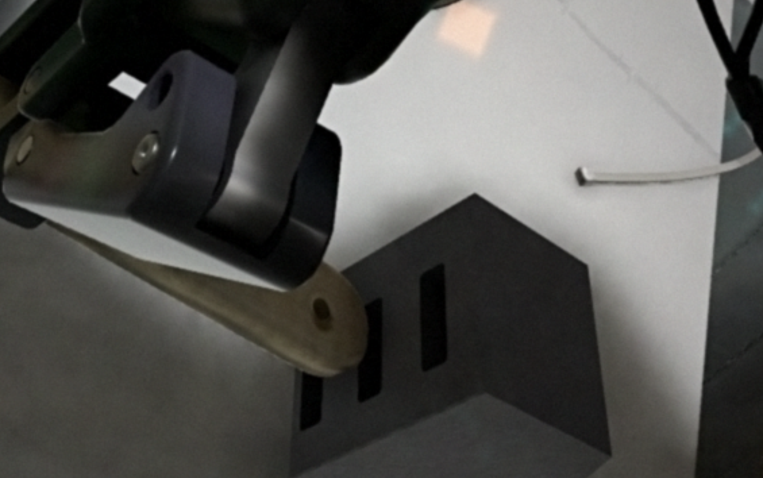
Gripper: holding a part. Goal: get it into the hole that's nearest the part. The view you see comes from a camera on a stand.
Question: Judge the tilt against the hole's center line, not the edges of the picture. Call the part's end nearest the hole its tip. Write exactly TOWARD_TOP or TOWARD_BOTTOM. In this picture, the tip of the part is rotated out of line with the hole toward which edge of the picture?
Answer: TOWARD_BOTTOM

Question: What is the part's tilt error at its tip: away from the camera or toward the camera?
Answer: The tip is off by 4° away from the camera.

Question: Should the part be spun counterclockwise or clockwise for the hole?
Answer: Counterclockwise

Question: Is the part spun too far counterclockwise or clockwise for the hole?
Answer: Clockwise

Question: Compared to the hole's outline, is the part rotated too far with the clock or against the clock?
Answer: with
